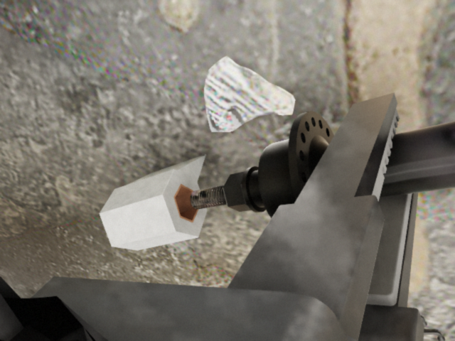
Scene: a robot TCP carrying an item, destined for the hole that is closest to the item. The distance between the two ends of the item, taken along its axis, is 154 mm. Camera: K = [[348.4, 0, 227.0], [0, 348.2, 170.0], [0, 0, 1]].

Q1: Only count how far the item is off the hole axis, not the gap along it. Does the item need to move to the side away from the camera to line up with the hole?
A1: Yes
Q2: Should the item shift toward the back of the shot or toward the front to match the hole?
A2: Toward the back
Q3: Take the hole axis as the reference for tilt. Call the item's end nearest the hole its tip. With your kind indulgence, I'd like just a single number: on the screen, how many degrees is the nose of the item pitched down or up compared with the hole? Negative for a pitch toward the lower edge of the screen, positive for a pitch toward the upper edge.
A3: +4°
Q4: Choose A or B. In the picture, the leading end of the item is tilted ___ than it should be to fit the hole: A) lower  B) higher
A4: B
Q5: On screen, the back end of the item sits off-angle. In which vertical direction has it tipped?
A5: Down
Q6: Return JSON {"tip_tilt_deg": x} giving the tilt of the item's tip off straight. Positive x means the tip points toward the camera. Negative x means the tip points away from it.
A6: {"tip_tilt_deg": -7}
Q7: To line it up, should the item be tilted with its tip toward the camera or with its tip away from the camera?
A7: Tilt it 7° with its tip toward the camera.
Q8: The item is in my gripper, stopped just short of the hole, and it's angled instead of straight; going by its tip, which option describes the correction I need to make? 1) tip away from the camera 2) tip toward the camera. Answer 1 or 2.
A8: 2
